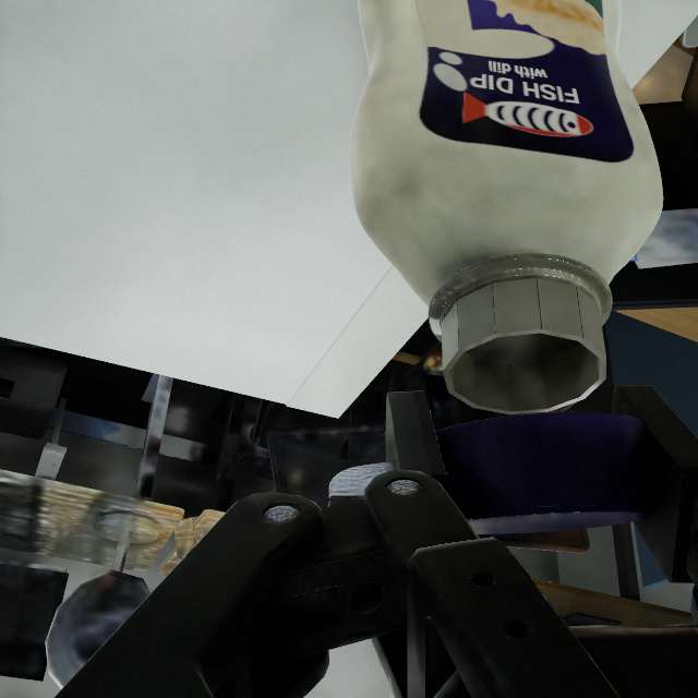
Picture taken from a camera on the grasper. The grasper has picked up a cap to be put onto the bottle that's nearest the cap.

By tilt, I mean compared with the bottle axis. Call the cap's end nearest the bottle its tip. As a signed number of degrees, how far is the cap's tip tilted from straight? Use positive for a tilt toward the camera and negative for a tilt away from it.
+16°

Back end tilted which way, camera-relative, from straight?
Away from the camera.

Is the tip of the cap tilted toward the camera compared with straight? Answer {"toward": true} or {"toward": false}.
{"toward": true}

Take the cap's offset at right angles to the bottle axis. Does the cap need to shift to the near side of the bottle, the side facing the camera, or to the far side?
far

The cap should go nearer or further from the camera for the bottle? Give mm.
Further, 14 mm.

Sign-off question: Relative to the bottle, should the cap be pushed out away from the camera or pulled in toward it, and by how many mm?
Out away from the camera, 14 mm
